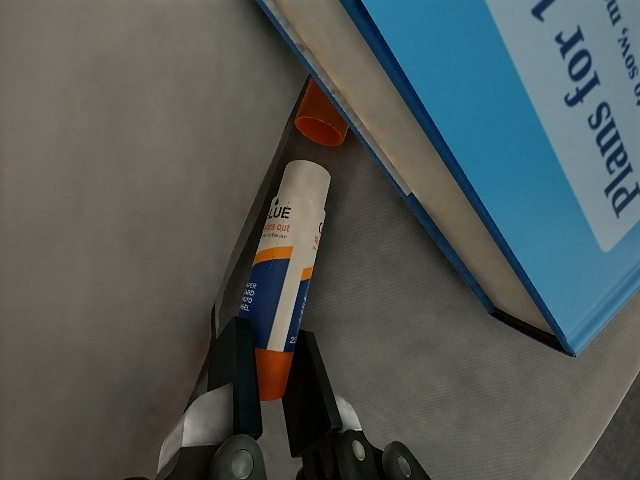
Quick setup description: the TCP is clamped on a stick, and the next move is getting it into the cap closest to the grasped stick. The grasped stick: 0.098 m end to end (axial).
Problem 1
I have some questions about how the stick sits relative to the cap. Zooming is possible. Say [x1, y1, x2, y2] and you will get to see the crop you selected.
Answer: [150, 50, 440, 340]
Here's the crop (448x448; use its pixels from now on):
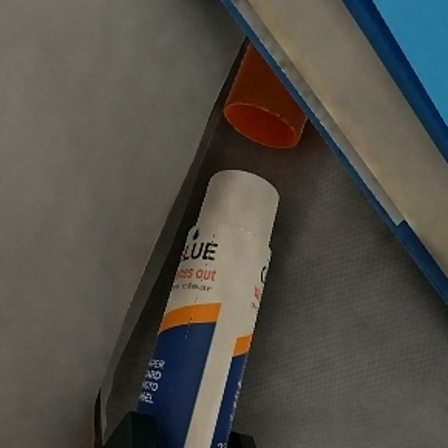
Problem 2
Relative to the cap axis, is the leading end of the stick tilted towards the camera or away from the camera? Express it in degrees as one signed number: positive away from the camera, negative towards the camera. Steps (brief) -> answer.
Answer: If it were straight, the stick would be seen about 76° from end-on
It's seen about 59° from end-on
Its tail end leans 76 - 59 = 17° towards the camera, so its leading end points away from the camera
Answer: 17
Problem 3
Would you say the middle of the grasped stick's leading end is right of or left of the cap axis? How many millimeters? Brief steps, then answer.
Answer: Leading end at [244, 192], cap at [260, 127]
Gap along the axis ≈ 22.5 mm
Pushed straight in, it lands at [268, 129]
Its miss has a component of 7.9 px right
Scale that way ≈ 3.05 px/mm
Offset = 7.9 / 3.05 = 2.6 mm
Answer: 2.6 mm right
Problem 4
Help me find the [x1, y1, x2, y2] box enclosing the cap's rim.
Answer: [226, 104, 295, 146]
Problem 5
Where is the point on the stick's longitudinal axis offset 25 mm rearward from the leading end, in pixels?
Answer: [225, 261]
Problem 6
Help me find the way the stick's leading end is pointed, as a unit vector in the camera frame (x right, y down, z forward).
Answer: [0.22, -0.93, 0.29]
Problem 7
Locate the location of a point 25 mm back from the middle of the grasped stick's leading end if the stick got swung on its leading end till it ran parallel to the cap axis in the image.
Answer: [217, 263]
